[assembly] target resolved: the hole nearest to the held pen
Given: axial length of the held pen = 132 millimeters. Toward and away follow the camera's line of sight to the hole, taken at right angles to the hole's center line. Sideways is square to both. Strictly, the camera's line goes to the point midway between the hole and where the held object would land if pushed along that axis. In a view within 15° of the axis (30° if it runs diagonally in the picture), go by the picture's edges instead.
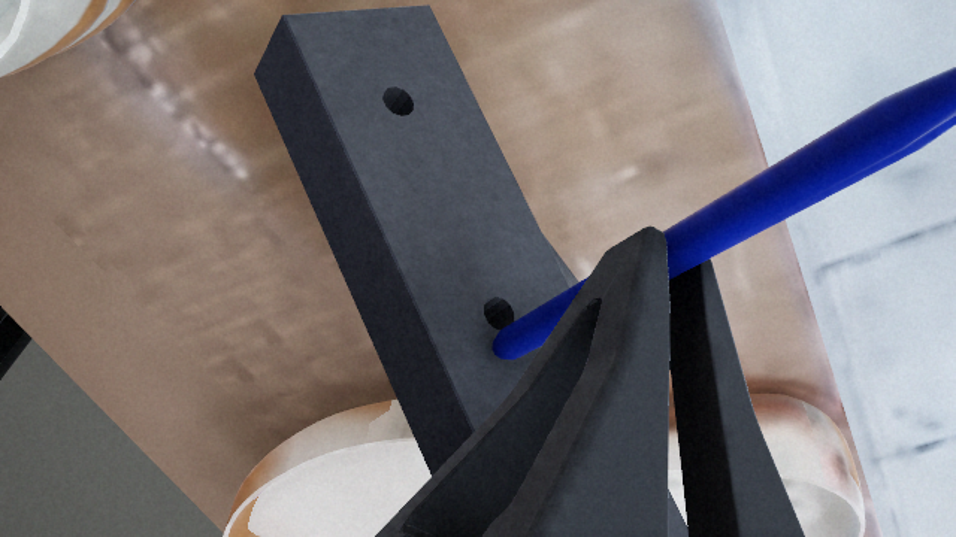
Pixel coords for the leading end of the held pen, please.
(502, 347)
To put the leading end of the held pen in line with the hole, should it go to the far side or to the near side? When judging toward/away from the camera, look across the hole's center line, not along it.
far side
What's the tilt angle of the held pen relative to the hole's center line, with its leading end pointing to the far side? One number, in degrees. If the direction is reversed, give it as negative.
6
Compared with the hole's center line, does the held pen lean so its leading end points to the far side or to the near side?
far side
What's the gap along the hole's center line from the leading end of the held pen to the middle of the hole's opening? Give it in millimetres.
1.0 mm
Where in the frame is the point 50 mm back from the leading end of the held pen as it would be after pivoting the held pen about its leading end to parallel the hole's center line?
(635, 268)
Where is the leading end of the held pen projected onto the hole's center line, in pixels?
(501, 312)
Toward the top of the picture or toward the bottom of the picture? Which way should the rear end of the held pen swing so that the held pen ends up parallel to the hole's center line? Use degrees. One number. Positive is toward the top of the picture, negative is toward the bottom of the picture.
1
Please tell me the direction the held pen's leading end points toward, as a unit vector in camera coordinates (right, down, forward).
[-0.42, 0.33, 0.84]
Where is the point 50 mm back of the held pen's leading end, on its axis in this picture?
(621, 281)
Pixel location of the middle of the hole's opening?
(499, 313)
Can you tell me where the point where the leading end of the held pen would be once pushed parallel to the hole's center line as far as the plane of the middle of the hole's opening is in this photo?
(500, 348)
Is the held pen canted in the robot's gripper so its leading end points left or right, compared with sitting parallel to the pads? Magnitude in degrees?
0 degrees
